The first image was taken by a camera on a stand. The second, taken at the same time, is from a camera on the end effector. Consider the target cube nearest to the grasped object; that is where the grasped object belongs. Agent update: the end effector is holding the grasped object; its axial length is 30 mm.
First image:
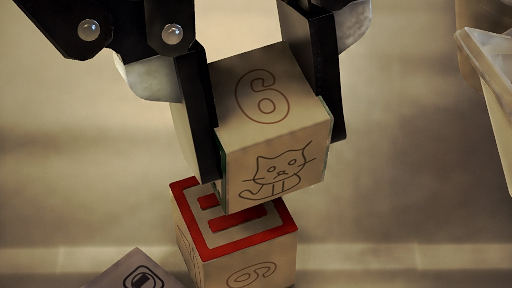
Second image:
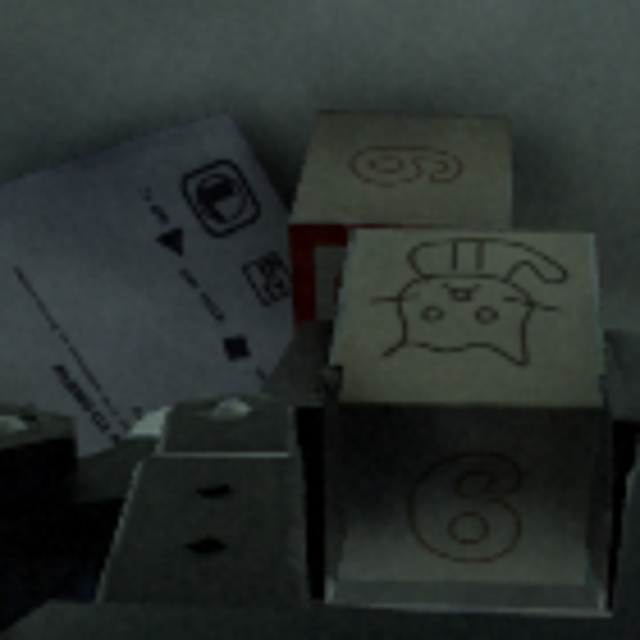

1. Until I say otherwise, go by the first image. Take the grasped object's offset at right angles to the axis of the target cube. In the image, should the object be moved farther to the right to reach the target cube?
No
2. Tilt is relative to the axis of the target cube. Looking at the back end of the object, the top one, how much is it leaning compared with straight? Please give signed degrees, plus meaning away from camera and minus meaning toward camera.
-4°
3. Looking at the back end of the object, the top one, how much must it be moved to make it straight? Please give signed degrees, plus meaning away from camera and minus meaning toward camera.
+4°
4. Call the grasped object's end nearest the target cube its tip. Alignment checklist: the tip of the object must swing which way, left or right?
right
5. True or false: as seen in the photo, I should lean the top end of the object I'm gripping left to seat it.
True
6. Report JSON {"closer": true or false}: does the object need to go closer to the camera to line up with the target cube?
{"closer": true}
